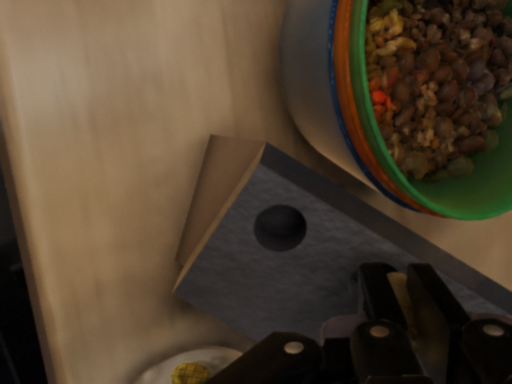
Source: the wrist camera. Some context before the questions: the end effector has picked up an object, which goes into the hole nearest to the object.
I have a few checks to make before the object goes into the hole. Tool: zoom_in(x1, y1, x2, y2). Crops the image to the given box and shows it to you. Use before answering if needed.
zoom_in(290, 190, 460, 360)
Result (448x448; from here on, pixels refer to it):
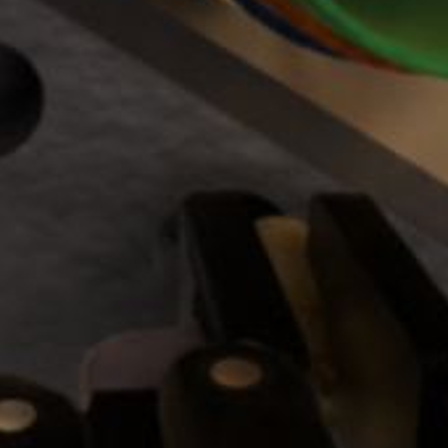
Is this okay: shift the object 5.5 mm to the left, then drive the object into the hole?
No. Tilt the object's rear end 2.6° toward the viewer, pivoting on its leading end. Then make that move, and slide it straight in.
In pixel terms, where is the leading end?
x=271, y=257
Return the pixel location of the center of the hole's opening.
x=223, y=249
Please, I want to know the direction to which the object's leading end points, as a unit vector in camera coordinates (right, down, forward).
[0.13, -0.49, 0.86]
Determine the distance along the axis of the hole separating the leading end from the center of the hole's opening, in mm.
2.5 mm
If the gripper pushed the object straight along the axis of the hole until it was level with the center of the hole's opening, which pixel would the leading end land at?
x=269, y=244
